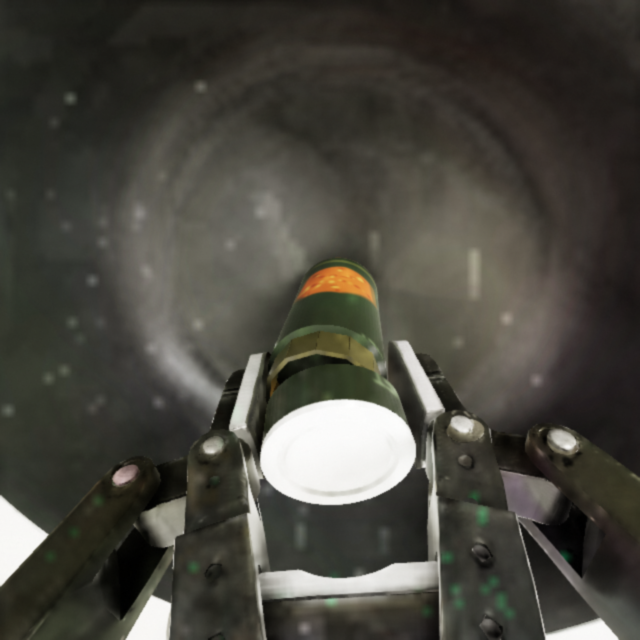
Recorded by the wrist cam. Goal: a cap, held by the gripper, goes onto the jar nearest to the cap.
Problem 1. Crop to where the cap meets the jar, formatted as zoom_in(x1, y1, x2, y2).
zoom_in(230, 330, 490, 590)
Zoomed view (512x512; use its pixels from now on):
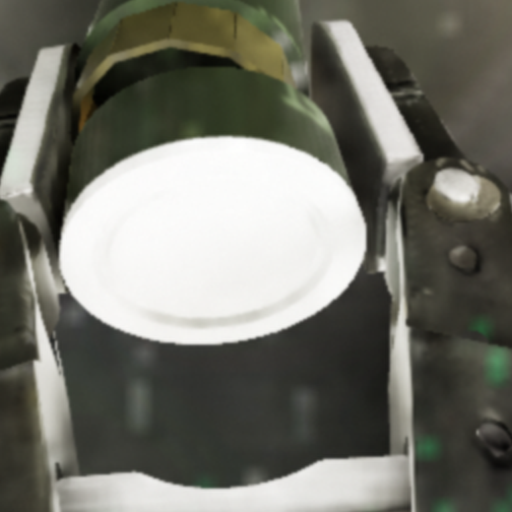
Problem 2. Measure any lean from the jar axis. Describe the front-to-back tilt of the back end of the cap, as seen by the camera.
Leaning away from the camera
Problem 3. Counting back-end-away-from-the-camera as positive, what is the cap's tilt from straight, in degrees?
3 degrees
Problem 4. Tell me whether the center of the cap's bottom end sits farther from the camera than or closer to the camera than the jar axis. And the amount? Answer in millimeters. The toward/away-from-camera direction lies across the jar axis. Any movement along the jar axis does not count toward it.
1.8 mm farther
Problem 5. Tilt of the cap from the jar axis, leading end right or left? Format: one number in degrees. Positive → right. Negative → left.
-9
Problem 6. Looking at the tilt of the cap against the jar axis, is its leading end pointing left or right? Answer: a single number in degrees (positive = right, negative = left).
-9
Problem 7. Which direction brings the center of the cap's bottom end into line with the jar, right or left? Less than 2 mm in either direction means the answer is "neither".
Left
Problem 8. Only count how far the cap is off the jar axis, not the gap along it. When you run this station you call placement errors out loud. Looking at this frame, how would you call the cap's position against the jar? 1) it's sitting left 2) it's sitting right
2
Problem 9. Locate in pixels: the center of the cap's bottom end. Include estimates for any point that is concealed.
x=204, y=172
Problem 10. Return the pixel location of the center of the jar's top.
x=183, y=140
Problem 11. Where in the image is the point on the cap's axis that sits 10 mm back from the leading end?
x=210, y=228
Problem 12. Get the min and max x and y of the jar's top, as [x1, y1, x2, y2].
[69, 40, 301, 226]
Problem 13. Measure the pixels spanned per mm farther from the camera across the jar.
5.1
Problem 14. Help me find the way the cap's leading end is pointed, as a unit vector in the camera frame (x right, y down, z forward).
[-0.04, -0.51, 0.86]
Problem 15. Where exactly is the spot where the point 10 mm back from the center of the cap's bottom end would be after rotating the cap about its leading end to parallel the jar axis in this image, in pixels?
x=199, y=225
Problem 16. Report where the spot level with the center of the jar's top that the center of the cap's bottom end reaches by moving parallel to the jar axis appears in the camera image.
x=206, y=152
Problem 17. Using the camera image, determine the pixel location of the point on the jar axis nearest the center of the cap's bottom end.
x=180, y=159
